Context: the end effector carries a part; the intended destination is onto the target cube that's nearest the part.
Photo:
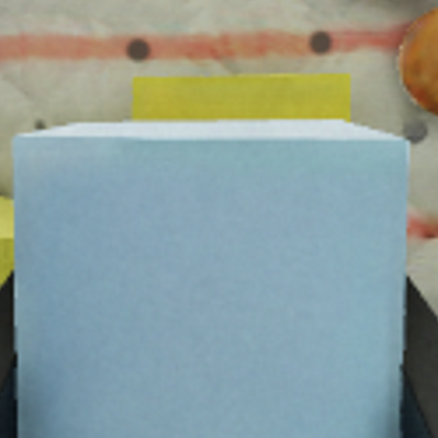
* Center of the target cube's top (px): [239, 182]
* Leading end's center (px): [209, 250]
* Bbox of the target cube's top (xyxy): [129, 72, 352, 290]
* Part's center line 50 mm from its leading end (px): [207, 315]
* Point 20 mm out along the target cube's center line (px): [242, 190]
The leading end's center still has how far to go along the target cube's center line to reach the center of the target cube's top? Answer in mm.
Hard to tell from nearly end-on: roughly 18 to 40 mm. A look from the side would help.
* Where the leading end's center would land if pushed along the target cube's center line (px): [210, 226]
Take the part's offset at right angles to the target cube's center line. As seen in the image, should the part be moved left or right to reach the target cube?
Right
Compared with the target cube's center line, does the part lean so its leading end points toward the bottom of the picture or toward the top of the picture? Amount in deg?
Up, 1°
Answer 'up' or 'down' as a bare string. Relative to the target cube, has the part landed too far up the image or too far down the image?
down
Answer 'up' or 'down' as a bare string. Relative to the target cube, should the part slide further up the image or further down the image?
up
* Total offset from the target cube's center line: 15.0 mm
